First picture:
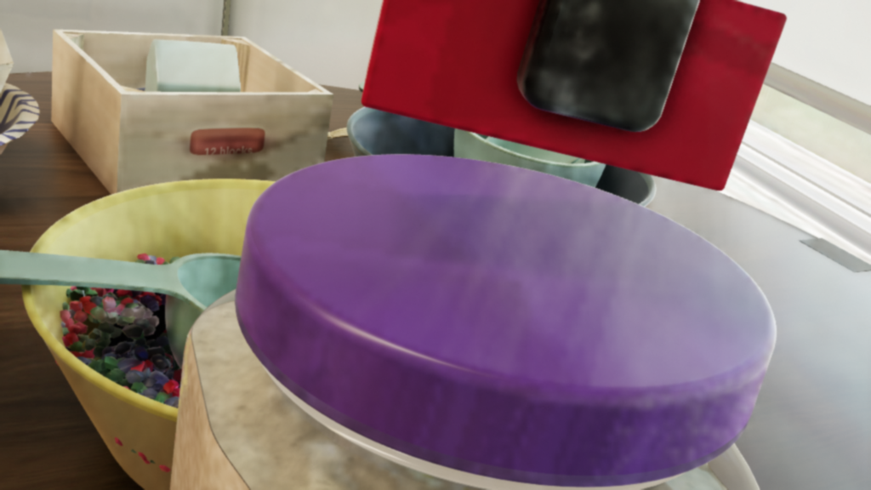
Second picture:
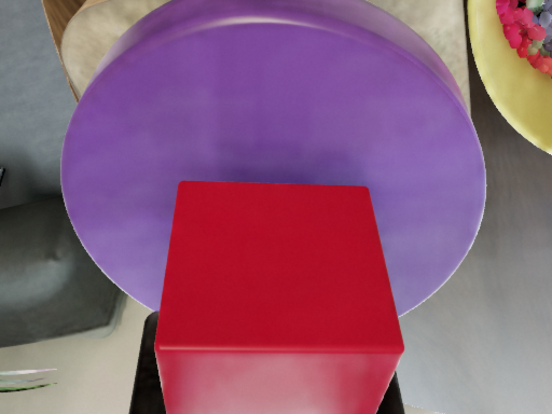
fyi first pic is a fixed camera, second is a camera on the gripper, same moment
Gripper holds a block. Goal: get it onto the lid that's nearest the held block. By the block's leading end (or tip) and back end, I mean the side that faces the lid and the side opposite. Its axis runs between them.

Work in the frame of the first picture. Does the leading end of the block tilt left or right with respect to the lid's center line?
Left

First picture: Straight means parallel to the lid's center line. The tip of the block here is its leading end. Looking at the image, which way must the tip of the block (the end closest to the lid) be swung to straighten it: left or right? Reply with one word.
right

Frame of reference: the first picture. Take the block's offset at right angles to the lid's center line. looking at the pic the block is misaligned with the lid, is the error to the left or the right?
to the left

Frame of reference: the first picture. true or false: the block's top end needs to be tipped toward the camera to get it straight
true

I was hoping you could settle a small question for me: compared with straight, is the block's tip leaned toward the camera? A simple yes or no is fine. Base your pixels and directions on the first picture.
Yes

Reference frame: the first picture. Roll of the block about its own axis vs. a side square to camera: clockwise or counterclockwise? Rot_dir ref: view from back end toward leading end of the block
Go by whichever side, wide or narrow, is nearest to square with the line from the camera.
Counterclockwise
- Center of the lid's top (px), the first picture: (514, 245)
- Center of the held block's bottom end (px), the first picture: (533, 130)
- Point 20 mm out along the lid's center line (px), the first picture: (540, 140)
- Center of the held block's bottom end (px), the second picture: (265, 296)
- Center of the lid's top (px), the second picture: (271, 224)
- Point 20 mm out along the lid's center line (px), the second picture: (267, 294)
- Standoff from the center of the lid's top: 21.7 mm
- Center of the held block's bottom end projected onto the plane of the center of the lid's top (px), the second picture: (270, 218)
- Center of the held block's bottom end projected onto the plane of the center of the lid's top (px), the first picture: (505, 244)

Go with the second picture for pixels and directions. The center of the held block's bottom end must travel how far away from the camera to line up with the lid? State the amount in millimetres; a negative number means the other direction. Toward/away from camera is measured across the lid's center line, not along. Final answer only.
1.7

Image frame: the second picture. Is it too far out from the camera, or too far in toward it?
Too far in toward the camera, 1.7 mm.
